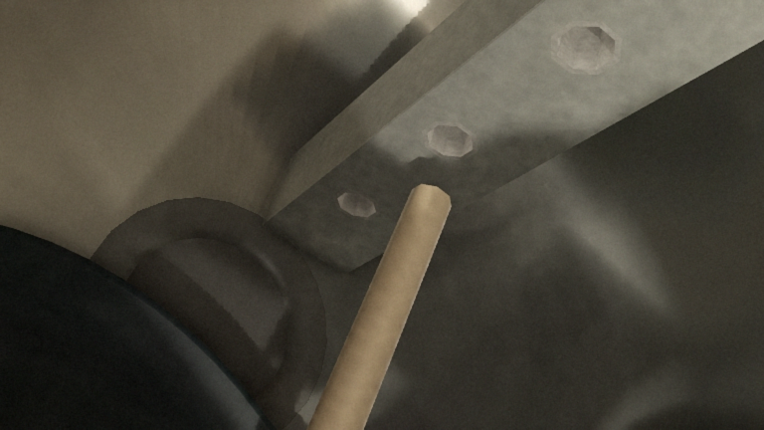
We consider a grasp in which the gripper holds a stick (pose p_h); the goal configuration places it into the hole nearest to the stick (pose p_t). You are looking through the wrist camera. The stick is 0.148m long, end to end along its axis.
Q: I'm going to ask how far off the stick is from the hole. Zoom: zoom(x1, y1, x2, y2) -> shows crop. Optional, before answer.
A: zoom(300, 50, 560, 310)
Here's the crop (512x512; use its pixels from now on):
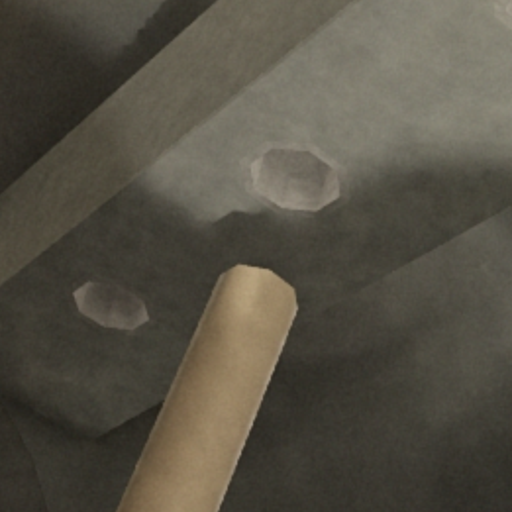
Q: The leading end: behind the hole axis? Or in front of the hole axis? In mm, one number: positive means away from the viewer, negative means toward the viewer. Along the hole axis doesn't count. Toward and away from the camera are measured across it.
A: -4.8
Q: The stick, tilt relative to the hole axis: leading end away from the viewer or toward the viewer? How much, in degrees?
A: 1 degree toward
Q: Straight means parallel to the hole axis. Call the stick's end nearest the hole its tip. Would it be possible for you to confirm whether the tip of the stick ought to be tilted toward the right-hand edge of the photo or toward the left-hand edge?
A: It ought to be tilted toward the left-hand edge.
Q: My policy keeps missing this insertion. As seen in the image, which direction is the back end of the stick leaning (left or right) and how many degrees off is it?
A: Left, 5 degrees
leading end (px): (258, 292)
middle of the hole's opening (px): (294, 180)
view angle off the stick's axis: 55 degrees
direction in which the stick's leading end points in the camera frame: [0.35, -0.77, 0.53]
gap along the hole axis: 23.9 mm
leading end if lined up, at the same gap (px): (256, 313)
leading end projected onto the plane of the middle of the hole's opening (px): (297, 157)
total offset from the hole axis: 4.8 mm
